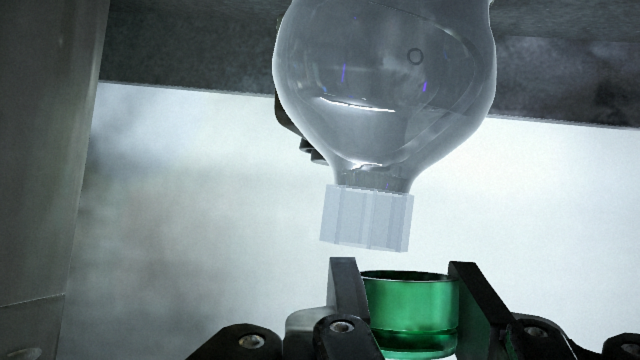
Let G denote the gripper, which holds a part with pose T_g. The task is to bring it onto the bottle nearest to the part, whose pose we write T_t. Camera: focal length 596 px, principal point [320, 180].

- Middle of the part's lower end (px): [403, 275]
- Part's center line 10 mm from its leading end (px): [403, 311]
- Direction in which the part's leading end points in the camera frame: [0.03, -1.00, 0.06]
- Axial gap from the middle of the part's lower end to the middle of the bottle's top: 6.2 mm
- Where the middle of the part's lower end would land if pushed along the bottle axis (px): [406, 252]
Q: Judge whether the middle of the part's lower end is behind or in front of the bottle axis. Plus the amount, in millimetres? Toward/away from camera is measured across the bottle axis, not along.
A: Can't tell exactly from this view: somewhere between 14.0 mm in front and 7.0 mm behind. A closer look or another angle would help.
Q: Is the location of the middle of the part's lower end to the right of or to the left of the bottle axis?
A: Right
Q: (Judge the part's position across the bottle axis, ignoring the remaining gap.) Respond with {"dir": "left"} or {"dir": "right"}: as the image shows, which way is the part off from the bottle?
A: {"dir": "right"}
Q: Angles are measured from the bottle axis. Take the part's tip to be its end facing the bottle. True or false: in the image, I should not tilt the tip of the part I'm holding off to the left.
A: True
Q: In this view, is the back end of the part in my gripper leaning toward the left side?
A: No
